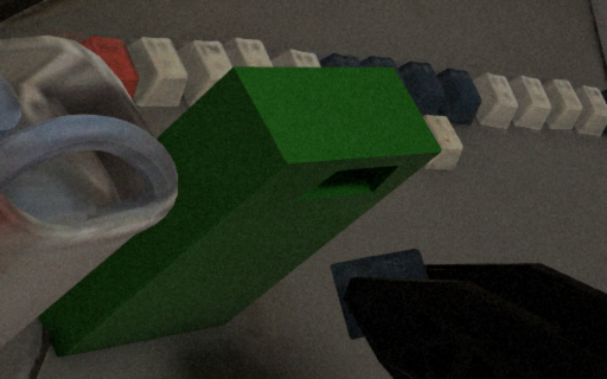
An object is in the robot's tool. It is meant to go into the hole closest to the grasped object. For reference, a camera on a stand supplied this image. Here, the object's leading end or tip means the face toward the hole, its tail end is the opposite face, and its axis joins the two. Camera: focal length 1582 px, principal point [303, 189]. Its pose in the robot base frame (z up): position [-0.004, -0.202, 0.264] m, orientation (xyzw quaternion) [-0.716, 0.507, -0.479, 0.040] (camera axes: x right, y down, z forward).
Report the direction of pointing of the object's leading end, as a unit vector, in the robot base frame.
[0.73, 0.61, 0.31]

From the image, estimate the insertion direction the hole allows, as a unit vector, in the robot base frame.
[0.77, 0.63, 0.00]

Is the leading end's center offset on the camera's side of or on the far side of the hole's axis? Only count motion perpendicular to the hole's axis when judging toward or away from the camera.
Far side

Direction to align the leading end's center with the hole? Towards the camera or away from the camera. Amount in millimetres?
Towards, 12.4 mm

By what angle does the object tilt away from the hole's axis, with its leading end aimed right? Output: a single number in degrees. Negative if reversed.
15

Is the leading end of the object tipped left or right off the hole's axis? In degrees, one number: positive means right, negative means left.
15

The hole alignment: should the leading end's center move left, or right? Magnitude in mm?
Right, 3.0 mm

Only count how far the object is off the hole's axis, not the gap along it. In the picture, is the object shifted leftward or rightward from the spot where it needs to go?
It's shifted leftward.

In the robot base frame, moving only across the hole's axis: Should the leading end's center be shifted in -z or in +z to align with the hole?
+z

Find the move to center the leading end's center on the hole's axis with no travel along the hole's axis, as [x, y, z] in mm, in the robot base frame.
[-5.6, 6.9, 9.2]

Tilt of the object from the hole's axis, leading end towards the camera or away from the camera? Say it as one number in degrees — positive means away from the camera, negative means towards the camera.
-10

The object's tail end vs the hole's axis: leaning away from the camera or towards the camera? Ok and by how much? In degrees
Away, 10°

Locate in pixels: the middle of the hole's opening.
[352, 182]

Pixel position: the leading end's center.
[378, 253]

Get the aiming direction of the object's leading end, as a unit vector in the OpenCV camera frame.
[-0.25, -0.96, 0.10]

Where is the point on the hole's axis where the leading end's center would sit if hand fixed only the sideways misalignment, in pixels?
[383, 236]

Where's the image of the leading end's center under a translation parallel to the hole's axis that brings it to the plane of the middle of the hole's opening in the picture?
[348, 201]
